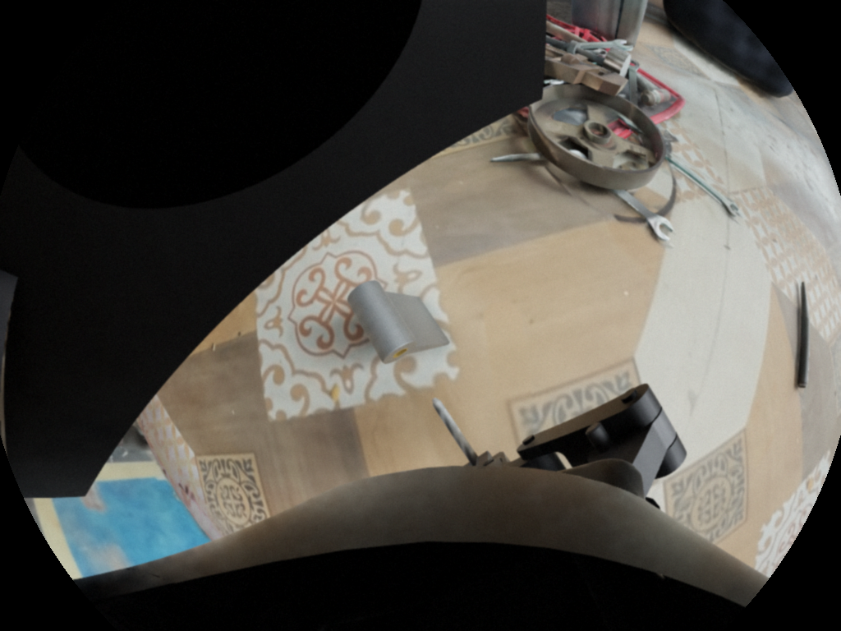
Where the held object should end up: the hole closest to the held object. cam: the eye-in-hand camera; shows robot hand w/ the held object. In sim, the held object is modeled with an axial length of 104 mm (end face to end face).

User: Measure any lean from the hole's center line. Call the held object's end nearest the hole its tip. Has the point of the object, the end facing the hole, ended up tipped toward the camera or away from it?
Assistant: Away from it

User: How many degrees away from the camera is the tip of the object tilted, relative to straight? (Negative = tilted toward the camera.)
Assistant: 5°

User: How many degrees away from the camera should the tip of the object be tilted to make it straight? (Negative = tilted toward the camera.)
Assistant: -5°

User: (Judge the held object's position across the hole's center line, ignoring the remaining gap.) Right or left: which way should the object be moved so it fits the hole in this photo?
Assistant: left

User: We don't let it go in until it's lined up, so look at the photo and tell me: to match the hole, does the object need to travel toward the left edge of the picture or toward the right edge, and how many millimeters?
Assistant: Toward the left edge, 2.2 mm

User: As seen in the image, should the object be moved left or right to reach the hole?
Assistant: Left
